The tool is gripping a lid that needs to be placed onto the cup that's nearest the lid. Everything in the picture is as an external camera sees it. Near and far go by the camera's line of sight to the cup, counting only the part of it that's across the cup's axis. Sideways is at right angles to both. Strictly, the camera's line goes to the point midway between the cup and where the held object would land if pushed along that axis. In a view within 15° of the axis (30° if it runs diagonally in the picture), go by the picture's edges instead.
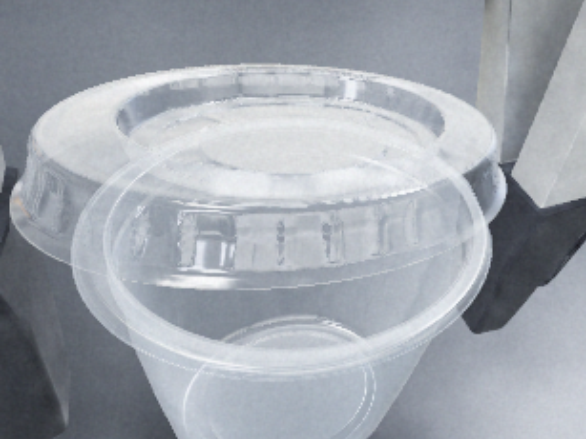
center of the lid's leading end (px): (296, 177)
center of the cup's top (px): (312, 220)
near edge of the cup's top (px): (296, 373)
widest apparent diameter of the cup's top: 425 px
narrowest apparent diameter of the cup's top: 257 px
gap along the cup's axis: 7 mm
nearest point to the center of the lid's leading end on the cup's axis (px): (317, 178)
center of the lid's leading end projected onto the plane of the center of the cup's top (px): (292, 220)

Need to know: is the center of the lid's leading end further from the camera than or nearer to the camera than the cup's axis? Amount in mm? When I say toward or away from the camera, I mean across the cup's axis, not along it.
0 mm

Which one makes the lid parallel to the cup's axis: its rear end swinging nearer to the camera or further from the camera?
nearer

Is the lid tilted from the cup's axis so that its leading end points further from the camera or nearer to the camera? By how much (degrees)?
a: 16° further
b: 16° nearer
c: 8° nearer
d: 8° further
b
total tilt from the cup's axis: 17°
